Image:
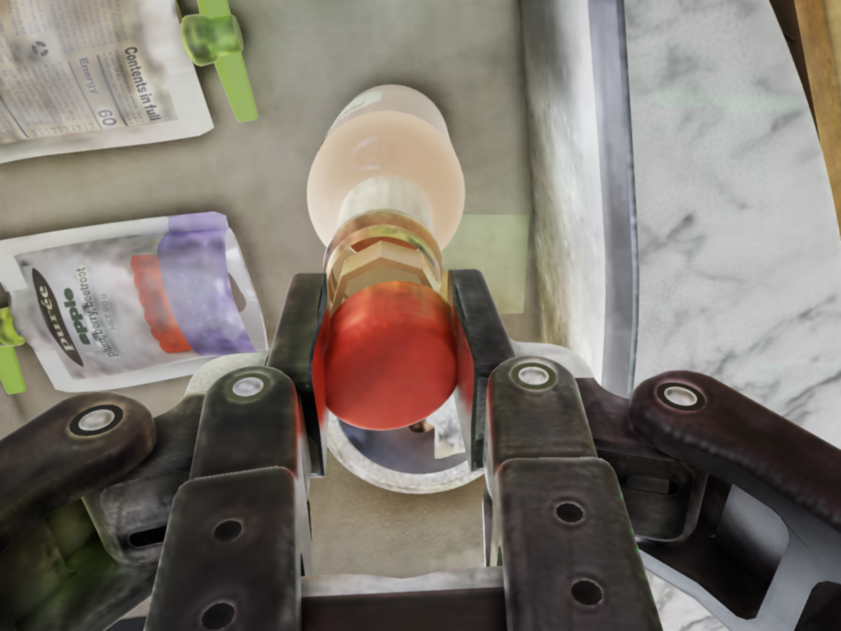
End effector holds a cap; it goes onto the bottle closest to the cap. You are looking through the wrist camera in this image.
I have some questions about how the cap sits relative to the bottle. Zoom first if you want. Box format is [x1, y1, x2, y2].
[290, 200, 530, 440]
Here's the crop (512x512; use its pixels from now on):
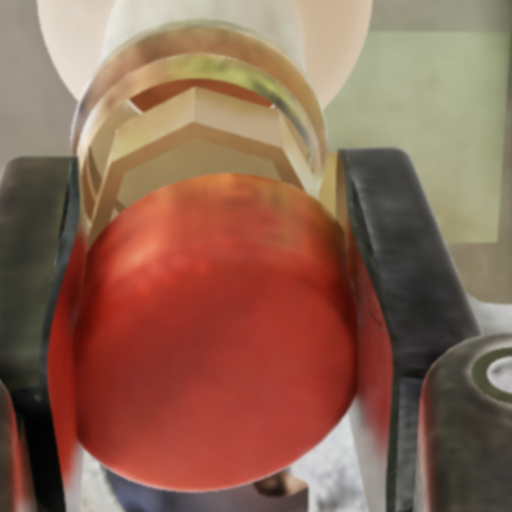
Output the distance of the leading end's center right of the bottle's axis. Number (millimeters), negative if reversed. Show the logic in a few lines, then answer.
Leading end at [214, 294], bottle at [206, 233]
Gap along the axis ≈ 1.9 mm
Pushed straight on, it lands at [214, 285]
Its miss has a component of 9.1 px right
Scale that way ≈ 11.05 px/mm
Offset = 9.1 / 11.05 = 0.8 mm
Final answer: 0.8
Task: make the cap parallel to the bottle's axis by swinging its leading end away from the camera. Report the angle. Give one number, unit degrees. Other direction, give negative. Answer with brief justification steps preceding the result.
If it were straight, the cap would be seen about 27° from end-on
It's seen about 31° from end-on
Its rear end leans 31 - 27 = 4° away from the camera, so its leading end points towards the camera
Final answer: 4
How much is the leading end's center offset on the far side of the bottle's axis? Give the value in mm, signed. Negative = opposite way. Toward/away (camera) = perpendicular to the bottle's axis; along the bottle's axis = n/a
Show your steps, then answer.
Leading end at [214, 294], bottle at [206, 233]
Gap along the axis ≈ 1.9 mm
Pushed straight on, it lands at [214, 285]
Its miss has a component of 51.6 px away from the camera
Scale that way ≈ 10.02 px/mm
Offset = 51.6 / 10.02 = 5.1 mm
Final answer: 5.1
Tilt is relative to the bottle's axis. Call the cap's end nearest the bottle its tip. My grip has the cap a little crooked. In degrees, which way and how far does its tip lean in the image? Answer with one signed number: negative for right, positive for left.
4°
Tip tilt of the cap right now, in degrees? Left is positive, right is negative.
+4°
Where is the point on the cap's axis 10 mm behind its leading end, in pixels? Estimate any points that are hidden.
[221, 356]
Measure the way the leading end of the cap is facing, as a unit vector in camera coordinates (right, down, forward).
[-0.10, -0.49, 0.87]
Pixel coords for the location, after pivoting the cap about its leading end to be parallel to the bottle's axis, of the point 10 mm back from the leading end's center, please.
[213, 348]
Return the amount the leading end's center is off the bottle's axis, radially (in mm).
5.2
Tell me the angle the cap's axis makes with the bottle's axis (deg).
6
